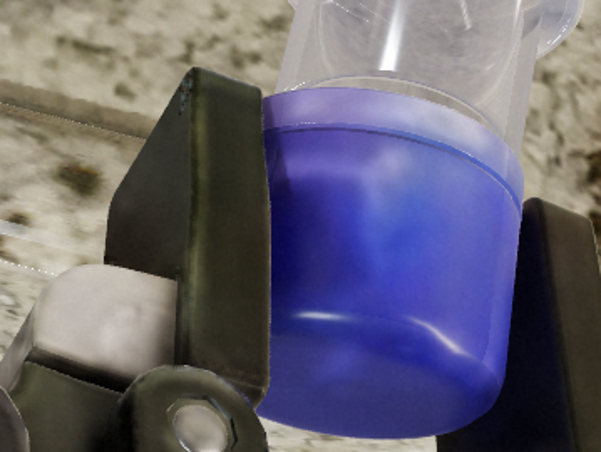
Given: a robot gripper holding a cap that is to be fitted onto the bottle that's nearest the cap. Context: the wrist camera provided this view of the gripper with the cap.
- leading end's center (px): [367, 167]
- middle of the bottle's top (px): [393, 138]
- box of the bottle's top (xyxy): [269, 68, 519, 201]
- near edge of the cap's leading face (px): [383, 88]
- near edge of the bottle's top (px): [407, 73]
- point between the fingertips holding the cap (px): [345, 198]
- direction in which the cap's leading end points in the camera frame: [0.16, -0.85, 0.51]
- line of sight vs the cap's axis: 62°
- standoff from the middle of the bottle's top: 3.9 mm
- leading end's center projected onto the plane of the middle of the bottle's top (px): [375, 133]
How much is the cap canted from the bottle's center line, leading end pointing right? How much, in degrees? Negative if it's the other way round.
-4
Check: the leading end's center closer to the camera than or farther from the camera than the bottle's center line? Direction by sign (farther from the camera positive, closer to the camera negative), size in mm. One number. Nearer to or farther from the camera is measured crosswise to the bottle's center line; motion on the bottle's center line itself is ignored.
-0.3
